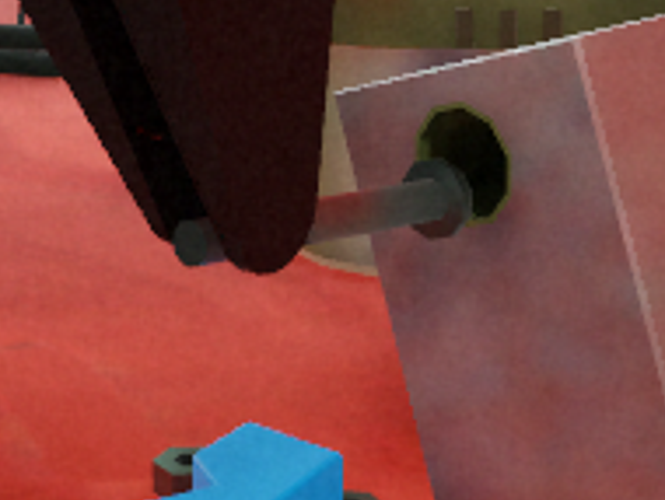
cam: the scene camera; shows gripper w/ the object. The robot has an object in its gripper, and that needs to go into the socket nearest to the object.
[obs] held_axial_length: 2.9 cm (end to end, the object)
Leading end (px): x=451, y=195
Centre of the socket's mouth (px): x=462, y=164
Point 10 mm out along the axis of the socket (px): x=378, y=188
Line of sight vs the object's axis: 39 degrees
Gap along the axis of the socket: 1.7 mm
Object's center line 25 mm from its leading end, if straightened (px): x=225, y=264
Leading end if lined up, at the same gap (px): x=448, y=168
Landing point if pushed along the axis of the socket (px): x=464, y=191
